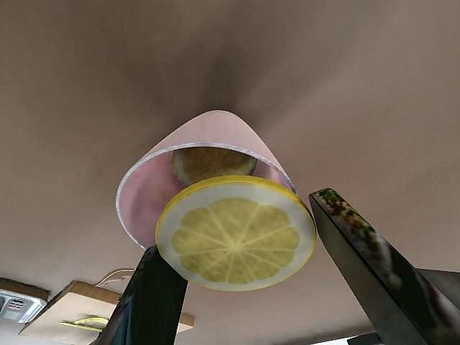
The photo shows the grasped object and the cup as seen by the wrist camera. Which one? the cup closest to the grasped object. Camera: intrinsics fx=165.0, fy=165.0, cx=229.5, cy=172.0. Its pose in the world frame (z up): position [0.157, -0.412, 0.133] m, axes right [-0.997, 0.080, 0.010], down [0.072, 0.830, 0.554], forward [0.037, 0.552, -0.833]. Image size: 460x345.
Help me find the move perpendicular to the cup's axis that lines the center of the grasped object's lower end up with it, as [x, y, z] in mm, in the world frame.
[10.3, -0.3, 0.0]

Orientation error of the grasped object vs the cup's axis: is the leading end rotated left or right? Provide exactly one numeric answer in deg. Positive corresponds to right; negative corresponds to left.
1

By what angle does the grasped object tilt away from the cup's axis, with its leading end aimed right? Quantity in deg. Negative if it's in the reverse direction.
1

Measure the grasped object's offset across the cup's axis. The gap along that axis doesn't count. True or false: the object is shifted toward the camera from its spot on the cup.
True

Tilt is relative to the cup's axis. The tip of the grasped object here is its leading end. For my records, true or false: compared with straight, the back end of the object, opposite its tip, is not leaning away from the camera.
True

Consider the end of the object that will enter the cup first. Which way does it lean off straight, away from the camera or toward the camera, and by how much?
Away from the camera, 6°

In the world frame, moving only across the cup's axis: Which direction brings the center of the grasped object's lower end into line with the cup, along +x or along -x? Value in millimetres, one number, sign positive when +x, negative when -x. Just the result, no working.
10.3

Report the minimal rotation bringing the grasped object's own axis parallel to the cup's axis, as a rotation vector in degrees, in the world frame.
[-6, 0, 0]

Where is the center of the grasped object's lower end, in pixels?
(235, 240)

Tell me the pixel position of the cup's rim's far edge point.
(211, 268)

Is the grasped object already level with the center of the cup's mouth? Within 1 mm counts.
No

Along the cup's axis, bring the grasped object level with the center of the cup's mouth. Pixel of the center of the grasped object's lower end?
(234, 223)

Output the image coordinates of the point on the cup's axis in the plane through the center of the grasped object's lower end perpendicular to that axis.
(208, 241)
